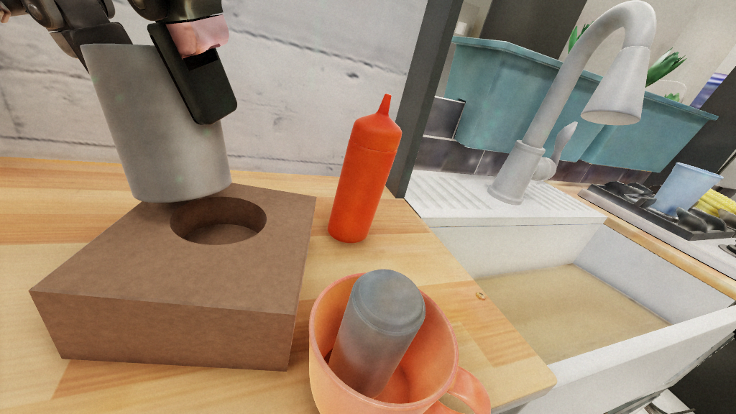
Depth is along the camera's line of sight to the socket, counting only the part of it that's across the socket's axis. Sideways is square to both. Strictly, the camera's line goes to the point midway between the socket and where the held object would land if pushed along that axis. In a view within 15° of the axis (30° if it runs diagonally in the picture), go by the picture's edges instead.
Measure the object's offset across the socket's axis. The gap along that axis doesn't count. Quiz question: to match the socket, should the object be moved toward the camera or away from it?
Toward it
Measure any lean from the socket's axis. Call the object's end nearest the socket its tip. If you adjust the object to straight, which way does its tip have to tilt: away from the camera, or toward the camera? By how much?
Away from the camera, 10.7 degrees
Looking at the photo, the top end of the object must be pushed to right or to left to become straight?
right
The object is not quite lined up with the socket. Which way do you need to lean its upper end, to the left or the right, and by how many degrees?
To the right, 8.4°
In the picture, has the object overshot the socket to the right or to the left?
It has overshot to the left.
